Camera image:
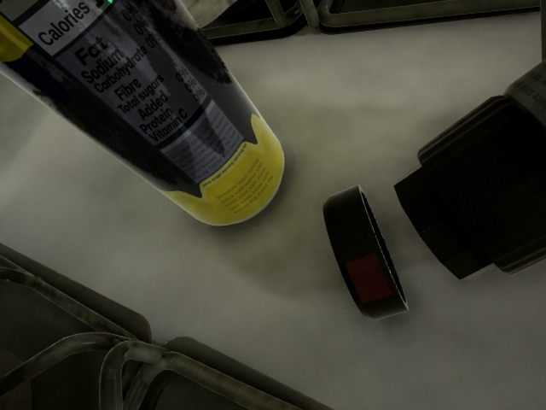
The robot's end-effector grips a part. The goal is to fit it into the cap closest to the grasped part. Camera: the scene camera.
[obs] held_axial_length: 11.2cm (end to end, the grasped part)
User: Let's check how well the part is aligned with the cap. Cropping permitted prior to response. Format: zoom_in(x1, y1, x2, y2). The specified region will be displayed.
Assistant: zoom_in(266, 110, 546, 390)
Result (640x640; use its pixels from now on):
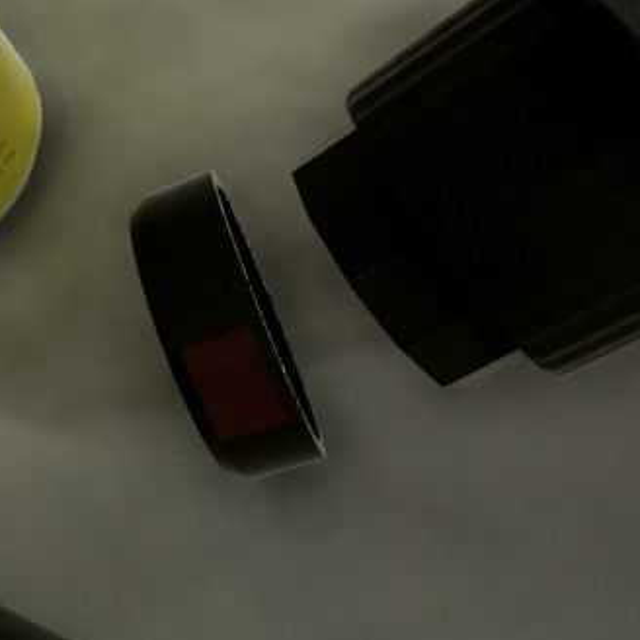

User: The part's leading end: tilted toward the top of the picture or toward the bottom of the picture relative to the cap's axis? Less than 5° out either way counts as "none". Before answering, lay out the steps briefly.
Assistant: Leading end at [375, 269]
30 mm back along its center line: [604, 133]
If it were straight, that would be at [621, 184]
The difference has a component of 52.6 px toward the top of the picture
At about 8.57 px/mm, that's 52.6 / 8.57 = 6.1 mm
Its rear end leans asin(6.1 / 30) = 12° that way, so its leading end points toward the bottom of the picture
So: down

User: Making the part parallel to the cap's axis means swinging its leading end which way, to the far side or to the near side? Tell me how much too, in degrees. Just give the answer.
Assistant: near side, 15°

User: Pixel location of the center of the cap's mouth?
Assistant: [267, 308]

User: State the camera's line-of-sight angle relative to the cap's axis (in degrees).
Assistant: 87°

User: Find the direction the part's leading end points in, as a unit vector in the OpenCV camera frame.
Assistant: [-0.69, 0.55, 0.46]

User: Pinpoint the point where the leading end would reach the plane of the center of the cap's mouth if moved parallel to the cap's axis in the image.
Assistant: [266, 307]
